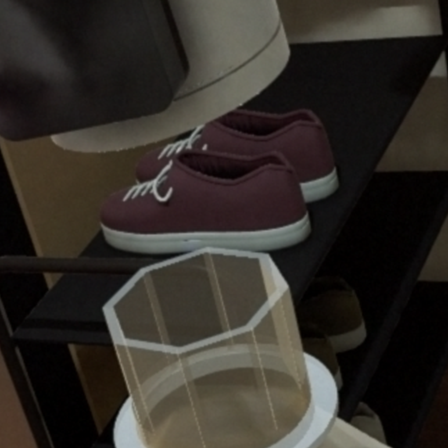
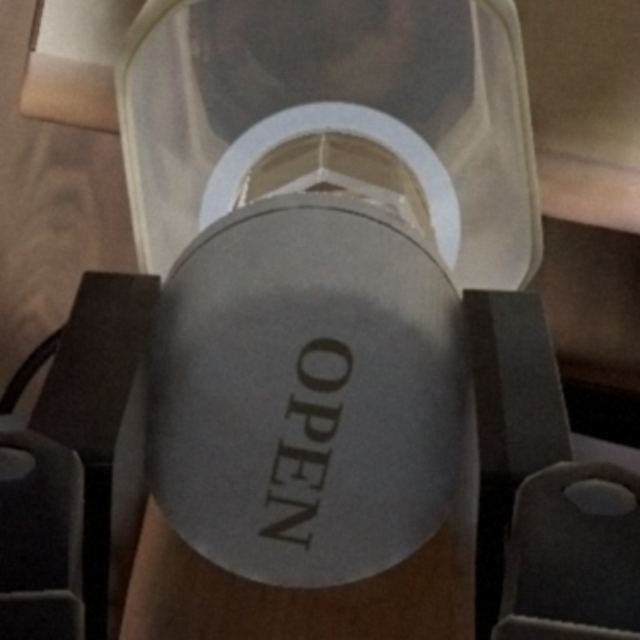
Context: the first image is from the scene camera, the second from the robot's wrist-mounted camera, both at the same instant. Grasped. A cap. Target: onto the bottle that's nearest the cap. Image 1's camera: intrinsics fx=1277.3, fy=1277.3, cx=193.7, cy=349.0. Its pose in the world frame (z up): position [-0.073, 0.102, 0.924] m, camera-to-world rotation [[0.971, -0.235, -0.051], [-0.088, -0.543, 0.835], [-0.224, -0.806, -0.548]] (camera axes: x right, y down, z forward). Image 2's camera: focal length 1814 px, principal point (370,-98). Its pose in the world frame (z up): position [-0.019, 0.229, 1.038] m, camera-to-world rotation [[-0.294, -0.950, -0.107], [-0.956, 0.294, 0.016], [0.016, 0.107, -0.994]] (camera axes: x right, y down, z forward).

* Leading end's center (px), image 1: (168,90)
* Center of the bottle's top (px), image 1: (193,297)
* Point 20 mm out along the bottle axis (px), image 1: (158,165)
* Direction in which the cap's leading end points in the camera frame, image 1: [0.32, 0.80, 0.51]
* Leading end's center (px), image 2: (310,339)
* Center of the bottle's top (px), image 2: (328,279)
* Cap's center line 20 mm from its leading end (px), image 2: (305,439)
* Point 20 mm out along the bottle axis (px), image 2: (326,339)
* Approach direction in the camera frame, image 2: [-0.02, -0.11, 0.99]
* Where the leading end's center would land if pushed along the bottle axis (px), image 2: (314,251)
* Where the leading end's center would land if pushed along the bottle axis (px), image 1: (219,288)

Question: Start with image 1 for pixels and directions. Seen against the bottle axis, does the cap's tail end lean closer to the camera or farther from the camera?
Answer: Farther

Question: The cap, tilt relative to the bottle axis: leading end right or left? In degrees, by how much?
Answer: Right, 5 deg

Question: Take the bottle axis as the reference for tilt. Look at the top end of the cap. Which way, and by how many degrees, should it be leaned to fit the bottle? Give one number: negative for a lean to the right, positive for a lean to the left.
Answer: -5°

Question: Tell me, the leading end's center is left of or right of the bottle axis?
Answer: Right

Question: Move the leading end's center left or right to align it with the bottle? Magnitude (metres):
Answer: Left, 0.004 m
